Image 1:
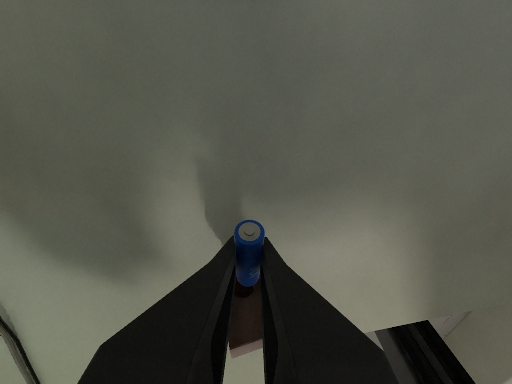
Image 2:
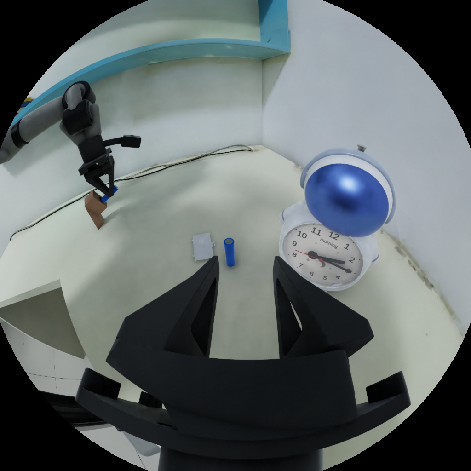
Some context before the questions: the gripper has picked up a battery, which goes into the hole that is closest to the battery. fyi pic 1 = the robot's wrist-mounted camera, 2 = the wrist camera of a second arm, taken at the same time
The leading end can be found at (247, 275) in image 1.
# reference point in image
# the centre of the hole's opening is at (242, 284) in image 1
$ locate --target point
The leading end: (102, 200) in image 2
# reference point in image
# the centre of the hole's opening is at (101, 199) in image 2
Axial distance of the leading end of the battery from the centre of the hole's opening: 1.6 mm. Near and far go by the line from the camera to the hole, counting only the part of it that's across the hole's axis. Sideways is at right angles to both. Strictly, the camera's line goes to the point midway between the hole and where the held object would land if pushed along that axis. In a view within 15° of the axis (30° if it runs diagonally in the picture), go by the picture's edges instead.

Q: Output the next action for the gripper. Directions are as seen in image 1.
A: Move the battery 3 mm left and 5 mm to the near side. Then guide it straight in.
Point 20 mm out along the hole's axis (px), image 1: (243, 270)
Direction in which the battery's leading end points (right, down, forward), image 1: [-0.04, 0.70, 0.72]
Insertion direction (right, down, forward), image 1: [-0.05, 0.70, 0.71]
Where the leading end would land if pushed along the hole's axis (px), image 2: (102, 201)
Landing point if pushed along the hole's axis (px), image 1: (247, 276)
